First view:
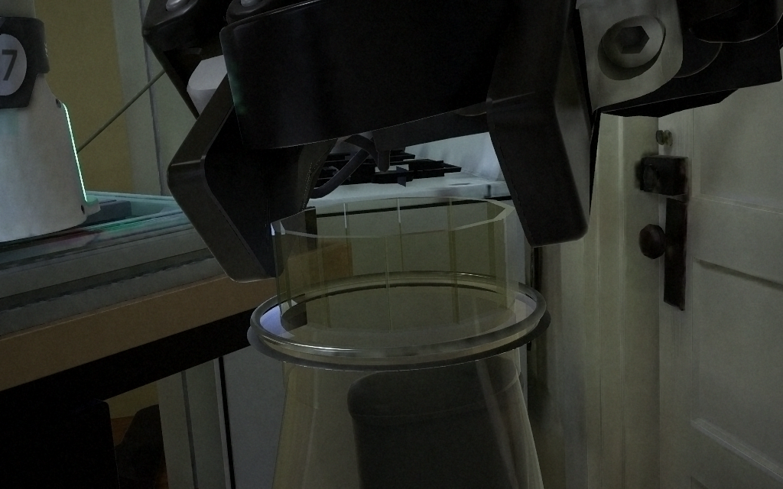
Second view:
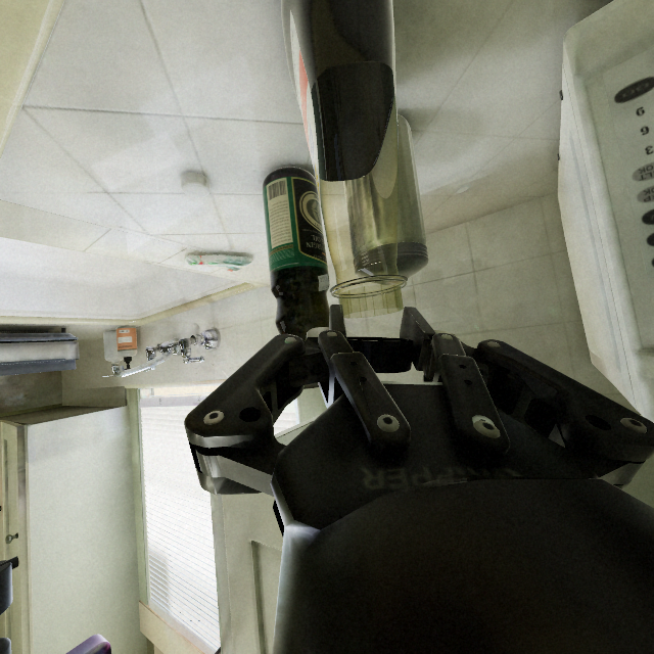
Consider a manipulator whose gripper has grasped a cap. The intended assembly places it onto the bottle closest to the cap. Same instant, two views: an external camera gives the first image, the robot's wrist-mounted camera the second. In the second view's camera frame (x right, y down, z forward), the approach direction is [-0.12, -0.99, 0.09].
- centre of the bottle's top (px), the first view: x=391, y=213
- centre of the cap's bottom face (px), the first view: x=387, y=113
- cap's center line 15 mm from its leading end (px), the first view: x=362, y=4
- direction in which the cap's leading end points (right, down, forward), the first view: [0.23, 0.94, 0.24]
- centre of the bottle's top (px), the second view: x=371, y=313
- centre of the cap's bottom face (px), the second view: x=375, y=338
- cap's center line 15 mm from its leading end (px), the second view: x=374, y=365
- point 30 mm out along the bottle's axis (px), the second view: x=378, y=367
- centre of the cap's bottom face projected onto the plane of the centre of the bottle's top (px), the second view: x=371, y=313
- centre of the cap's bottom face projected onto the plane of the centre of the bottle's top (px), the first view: x=393, y=214
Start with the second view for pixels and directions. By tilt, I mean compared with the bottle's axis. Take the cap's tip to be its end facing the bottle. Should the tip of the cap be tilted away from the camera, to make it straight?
Yes
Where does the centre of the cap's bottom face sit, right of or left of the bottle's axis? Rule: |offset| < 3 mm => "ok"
ok
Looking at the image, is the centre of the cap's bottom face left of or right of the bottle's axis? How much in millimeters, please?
0 mm
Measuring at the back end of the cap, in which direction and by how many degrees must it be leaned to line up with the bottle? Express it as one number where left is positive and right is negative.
-9.3°
